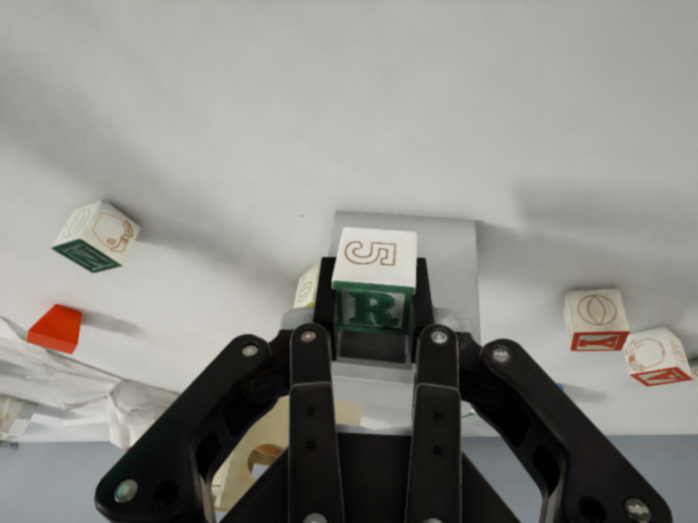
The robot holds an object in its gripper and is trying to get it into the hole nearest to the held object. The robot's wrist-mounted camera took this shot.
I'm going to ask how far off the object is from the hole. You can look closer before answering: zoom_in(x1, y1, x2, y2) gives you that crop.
zoom_in(250, 260, 430, 440)
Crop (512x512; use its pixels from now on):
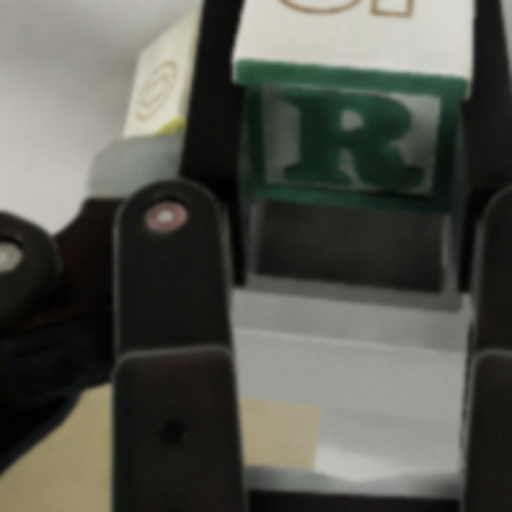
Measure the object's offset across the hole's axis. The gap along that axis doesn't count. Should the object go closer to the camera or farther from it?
Closer
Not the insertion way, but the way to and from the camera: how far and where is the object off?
1.9 mm too far from the camera
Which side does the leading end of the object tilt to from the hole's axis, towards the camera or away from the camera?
Towards
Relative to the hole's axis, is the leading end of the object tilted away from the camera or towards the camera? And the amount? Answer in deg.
12° towards
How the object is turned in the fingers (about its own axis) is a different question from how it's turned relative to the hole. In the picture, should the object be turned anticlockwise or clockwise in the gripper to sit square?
anticlockwise
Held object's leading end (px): x=355, y=127
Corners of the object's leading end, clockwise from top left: x=270, y=47, x=460, y=63, x=453, y=219, x=241, y=199
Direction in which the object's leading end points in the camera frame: [0.03, 0.71, 0.70]
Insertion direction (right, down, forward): [0.04, 0.55, 0.83]
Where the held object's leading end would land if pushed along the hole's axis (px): x=354, y=183
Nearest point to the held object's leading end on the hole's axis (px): x=354, y=139
